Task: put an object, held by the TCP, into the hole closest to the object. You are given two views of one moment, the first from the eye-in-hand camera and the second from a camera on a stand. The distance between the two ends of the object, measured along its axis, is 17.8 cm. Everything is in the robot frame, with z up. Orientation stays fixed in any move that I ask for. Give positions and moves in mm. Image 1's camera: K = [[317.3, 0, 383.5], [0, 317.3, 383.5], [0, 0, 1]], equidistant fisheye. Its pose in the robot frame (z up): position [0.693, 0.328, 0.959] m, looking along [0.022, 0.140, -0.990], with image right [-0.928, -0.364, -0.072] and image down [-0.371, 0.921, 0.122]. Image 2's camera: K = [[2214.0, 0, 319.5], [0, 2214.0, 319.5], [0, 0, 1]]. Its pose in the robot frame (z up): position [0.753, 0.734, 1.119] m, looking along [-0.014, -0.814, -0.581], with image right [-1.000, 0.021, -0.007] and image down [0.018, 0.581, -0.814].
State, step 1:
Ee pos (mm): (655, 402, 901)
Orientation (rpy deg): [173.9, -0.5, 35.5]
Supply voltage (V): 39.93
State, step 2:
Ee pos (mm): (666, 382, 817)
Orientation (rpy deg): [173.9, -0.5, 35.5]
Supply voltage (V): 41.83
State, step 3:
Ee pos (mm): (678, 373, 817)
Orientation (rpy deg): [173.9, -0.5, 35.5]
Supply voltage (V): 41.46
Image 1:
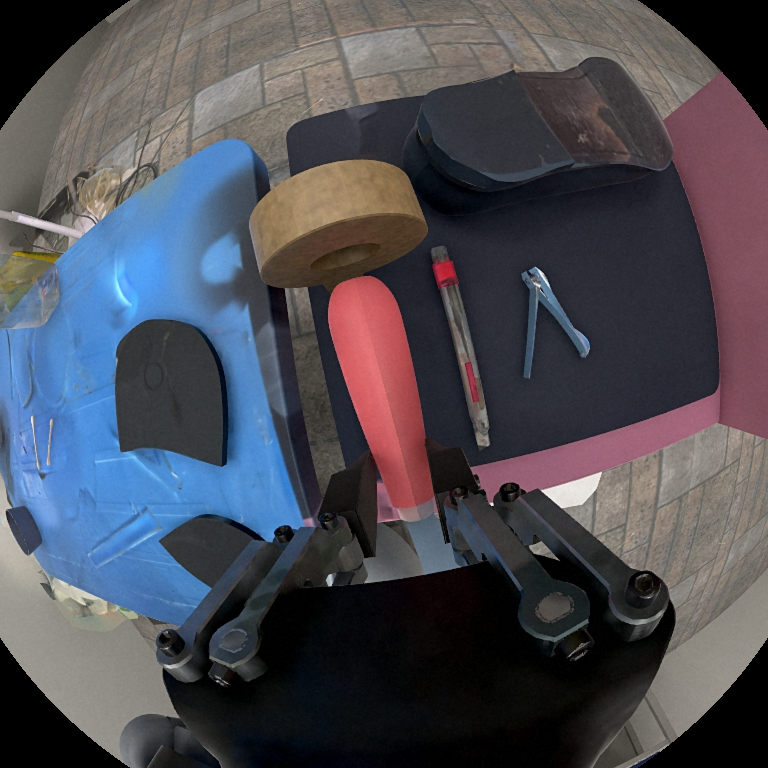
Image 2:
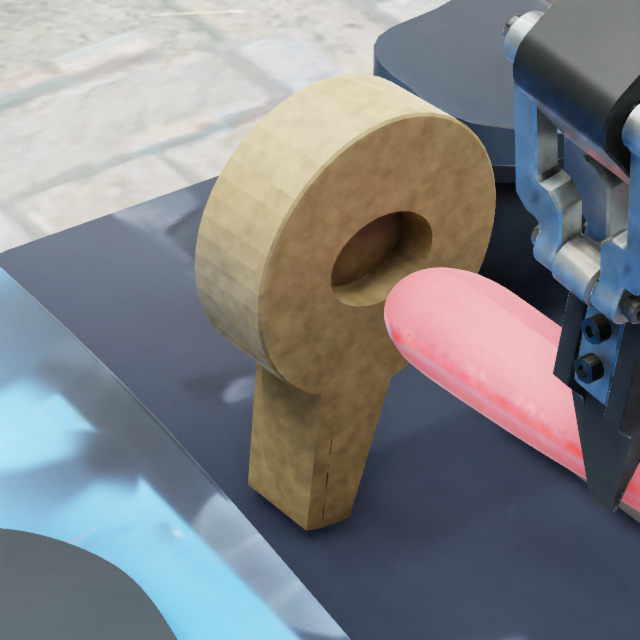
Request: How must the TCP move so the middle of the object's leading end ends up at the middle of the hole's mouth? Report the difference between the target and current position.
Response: (6, -8, 5)
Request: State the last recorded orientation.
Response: [173.9, -0.5, 35.5]
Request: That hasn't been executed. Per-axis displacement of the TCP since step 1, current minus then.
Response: (23, -29, -84)
